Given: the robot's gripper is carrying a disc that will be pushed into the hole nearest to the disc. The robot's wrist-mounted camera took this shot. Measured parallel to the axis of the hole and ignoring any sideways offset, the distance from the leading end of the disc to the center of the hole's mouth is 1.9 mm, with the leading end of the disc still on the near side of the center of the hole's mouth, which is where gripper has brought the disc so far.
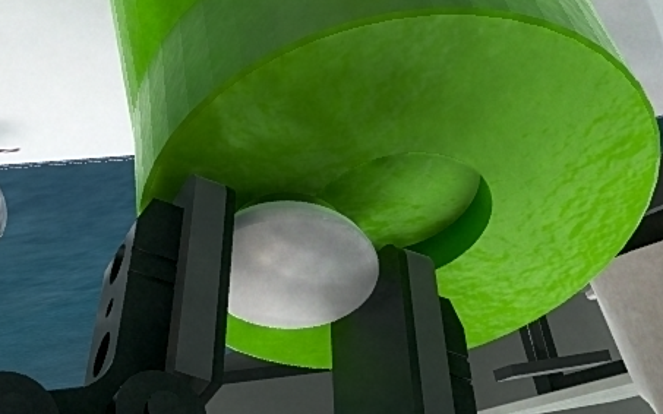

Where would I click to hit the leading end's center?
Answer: (287, 232)
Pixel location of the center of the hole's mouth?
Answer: (396, 221)
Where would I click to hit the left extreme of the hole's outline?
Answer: (303, 242)
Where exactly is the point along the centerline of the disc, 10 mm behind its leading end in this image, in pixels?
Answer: (287, 280)
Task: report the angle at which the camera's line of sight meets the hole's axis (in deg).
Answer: 50
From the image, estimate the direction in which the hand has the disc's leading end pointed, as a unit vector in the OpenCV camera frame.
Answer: [0.07, -0.68, 0.73]
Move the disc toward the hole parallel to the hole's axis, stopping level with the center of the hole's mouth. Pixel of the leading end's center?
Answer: (286, 224)
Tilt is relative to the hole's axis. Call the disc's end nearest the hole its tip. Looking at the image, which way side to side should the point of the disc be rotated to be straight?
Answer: Left
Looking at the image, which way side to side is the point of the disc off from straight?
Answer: Right
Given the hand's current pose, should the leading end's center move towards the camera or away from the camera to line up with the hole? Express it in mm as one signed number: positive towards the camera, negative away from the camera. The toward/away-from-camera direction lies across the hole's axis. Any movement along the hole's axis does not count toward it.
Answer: -5.4
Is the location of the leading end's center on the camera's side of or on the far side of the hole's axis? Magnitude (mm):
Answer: 5.4 mm to the camera's side
